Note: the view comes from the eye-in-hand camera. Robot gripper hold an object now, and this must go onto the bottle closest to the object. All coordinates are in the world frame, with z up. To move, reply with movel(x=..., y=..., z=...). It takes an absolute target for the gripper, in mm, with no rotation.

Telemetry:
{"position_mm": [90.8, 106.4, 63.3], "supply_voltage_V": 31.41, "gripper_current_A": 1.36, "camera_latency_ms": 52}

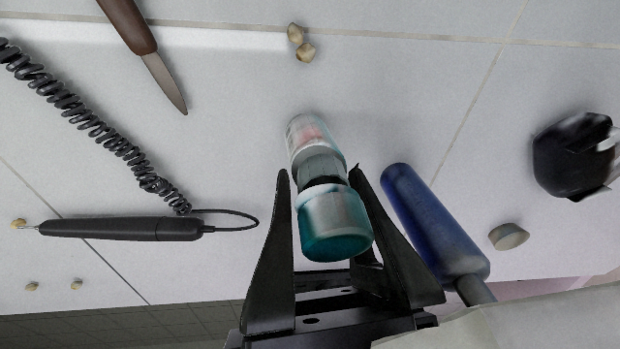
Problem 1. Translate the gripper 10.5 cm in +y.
movel(x=90.8, y=211.4, z=63.3)
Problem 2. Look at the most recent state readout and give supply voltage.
31.41 V
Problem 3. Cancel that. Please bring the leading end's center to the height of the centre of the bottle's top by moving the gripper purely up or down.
movel(x=90.8, y=106.4, z=55.4)
